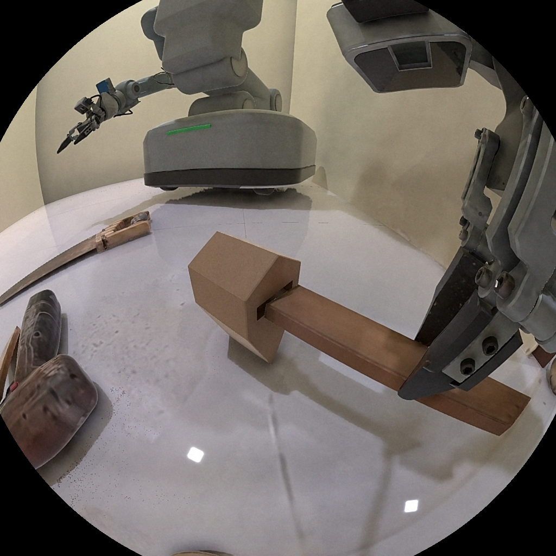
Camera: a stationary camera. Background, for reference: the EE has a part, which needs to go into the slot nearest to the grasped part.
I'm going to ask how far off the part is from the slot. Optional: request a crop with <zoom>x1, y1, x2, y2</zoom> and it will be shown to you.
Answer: <zoom>210, 140, 480, 410</zoom>
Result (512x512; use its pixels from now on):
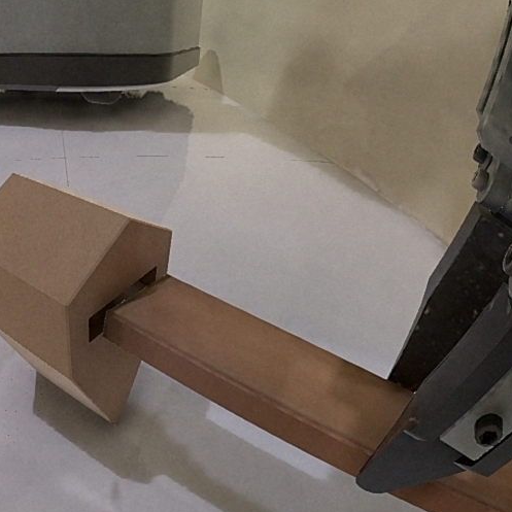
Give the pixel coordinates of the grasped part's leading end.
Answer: (135, 301)
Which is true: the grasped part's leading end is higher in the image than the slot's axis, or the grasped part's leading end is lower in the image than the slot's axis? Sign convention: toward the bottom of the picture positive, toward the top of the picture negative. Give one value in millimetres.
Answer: -1.6
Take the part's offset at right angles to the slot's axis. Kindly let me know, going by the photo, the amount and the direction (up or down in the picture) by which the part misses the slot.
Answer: Up, 1.6 mm
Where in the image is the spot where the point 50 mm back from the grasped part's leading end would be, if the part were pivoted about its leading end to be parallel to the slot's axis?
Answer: (281, 374)
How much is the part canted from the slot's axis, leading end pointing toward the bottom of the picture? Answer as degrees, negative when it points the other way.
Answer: -1
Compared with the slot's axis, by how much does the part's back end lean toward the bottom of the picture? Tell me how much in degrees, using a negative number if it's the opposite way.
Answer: 1
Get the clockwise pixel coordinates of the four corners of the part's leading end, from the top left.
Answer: (102, 309), (166, 272), (161, 295), (98, 334)
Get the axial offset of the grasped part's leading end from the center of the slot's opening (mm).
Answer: 2.8 mm
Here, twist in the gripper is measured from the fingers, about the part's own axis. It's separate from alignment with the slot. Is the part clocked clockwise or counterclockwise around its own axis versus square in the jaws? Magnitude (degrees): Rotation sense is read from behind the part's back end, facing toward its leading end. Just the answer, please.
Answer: Clockwise, 9°
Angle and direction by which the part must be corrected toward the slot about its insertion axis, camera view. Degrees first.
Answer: 9° counterclockwise
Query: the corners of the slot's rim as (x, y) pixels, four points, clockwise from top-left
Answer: (88, 318), (157, 265), (154, 288), (88, 343)
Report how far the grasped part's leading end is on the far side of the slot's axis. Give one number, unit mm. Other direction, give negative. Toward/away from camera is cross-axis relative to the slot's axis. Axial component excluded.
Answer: 0.4
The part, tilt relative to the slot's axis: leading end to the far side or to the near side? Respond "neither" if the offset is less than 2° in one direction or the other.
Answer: neither
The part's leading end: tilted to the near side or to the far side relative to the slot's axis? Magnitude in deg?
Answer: Far side, 1°
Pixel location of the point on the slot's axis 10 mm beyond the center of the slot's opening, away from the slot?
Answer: (151, 315)
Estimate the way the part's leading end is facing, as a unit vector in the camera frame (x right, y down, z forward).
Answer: [-0.79, -0.38, 0.49]
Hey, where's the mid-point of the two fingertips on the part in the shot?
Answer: (378, 436)
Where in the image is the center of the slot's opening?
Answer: (125, 301)
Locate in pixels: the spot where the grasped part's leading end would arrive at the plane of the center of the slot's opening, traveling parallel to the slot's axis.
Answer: (128, 297)
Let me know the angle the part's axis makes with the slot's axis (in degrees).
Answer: 1°
